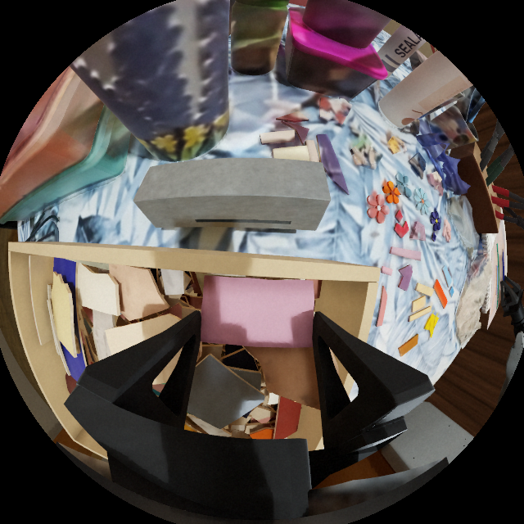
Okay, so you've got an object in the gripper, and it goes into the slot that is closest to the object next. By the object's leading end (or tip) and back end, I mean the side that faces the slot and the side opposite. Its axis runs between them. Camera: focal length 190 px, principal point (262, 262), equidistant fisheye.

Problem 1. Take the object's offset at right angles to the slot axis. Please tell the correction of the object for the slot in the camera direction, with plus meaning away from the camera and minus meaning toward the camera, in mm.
+2.6 mm
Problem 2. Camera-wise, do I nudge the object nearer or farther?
farther
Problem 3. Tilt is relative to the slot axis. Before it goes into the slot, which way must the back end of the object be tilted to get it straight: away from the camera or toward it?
The back end must be tilted 9° toward the camera.
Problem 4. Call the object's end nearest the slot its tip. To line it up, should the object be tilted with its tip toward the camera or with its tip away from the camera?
Tilt it 9° with its tip away from the camera.
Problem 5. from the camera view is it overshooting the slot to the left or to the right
to the right
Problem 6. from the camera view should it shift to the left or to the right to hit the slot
to the left
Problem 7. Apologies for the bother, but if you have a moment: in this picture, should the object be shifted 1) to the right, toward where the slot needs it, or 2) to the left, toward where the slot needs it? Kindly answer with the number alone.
2
